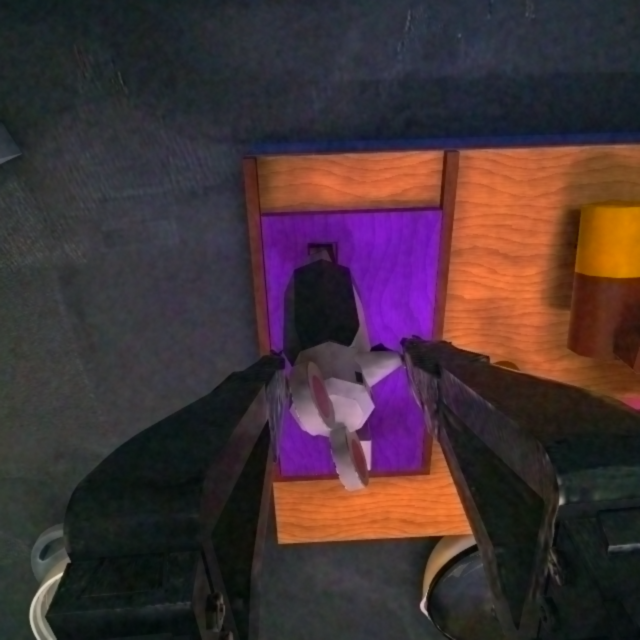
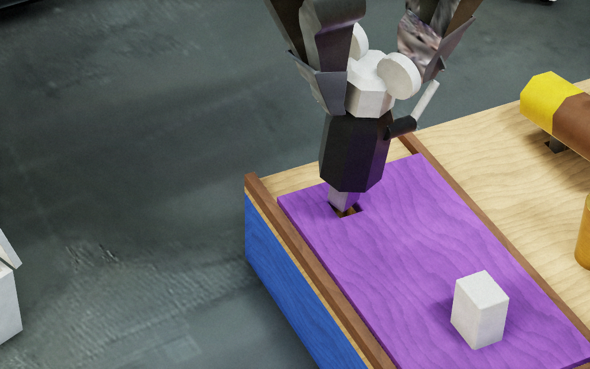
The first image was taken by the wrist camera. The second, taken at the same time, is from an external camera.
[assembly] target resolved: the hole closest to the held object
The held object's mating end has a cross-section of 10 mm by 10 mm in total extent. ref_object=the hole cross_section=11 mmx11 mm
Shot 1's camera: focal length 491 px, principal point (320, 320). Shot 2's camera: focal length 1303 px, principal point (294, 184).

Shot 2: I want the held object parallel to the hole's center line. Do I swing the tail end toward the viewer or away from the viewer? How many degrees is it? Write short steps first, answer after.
If it were straight, the held object would be seen about 49° from end-on
It's seen about 39° from end-on
Its tail end leans 49 - 39 = 10° toward the viewer, so its leading end points away from the viewer
So: 10° away
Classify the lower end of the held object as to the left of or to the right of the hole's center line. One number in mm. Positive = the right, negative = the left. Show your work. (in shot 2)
Leading end at (341, 204), hole at (345, 205)
Gap along the axis ≈ 1.6 mm
Pushed straight in, it lands at (341, 206)
Its miss has a component of 3.2 px to the left
Scale that way ≈ 2.3 px/mm
Offset = 3.2 / 2.3 = 1.4 mm
So: -1.4
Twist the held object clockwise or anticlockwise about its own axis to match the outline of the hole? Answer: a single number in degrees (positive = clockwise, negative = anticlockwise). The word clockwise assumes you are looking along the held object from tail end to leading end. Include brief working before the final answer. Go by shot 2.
Across its leading end, its midline runs from (335, 198) to (349, 209)
Matched to the hole, that would run from (337, 197) to (346, 211)
So it's rolled about 22° anticlockwise
So: 22
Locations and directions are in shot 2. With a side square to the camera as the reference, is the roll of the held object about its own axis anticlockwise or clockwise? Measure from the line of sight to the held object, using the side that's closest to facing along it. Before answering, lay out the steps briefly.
Across its leading end, its midline runs from (335, 198) to (349, 209)
Square to the camera, that would run from (332, 202) to (351, 206)
So it's rolled about 32° clockwise
So: Clockwise
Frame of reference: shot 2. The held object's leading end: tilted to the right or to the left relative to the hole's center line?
Left
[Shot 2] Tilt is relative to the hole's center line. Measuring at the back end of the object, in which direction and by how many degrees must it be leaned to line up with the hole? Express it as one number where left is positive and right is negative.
+6°
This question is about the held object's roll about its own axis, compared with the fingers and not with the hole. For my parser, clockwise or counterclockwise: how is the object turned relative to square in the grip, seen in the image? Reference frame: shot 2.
counterclockwise
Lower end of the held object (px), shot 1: (319, 259)
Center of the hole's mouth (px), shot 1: (323, 257)
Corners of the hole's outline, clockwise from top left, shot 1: (308, 244), (337, 243), (337, 270), (309, 271)
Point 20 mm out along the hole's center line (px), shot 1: (325, 274)
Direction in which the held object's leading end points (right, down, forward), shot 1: [-0.04, -0.60, 0.80]
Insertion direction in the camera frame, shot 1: [-0.04, -0.43, 0.90]
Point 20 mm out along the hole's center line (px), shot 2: (347, 170)
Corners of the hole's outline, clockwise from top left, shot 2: (326, 201), (350, 193), (363, 209), (339, 217)
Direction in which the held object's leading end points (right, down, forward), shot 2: [-0.11, 0.63, 0.77]
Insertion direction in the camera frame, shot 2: [-0.02, 0.76, 0.65]
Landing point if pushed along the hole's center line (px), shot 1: (319, 257)
